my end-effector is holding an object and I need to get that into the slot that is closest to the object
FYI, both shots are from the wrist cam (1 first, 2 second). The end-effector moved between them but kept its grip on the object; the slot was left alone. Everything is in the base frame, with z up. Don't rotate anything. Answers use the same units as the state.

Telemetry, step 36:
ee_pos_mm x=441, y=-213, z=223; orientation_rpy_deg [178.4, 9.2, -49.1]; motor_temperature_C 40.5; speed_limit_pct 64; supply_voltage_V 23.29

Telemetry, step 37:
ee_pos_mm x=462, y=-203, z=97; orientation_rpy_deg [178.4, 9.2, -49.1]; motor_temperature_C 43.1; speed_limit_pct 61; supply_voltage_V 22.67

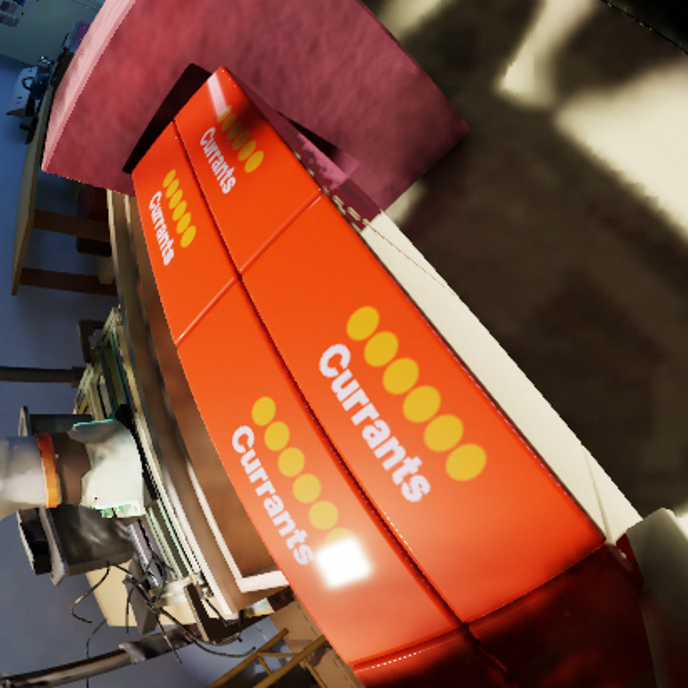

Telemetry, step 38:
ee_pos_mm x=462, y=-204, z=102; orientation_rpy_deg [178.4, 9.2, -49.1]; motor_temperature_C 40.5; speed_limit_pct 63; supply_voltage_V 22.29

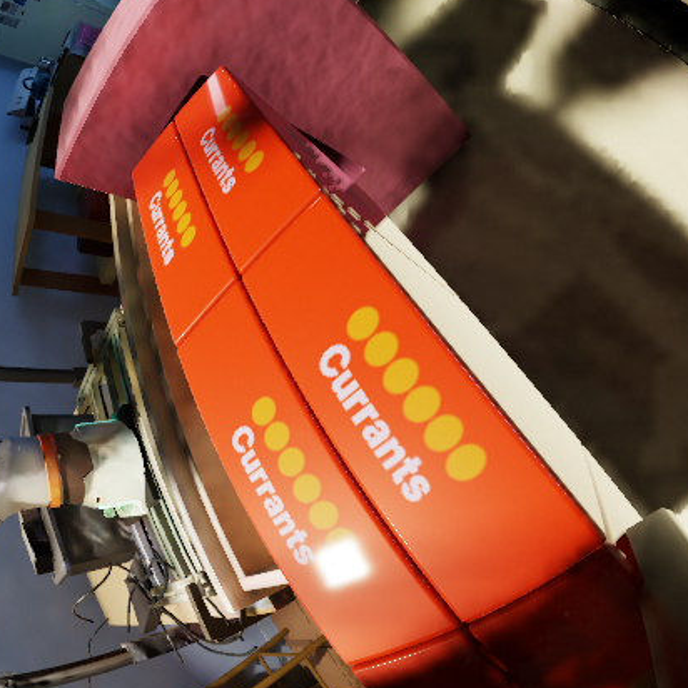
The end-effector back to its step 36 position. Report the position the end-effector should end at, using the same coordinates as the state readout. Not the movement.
x=441, y=-213, z=223
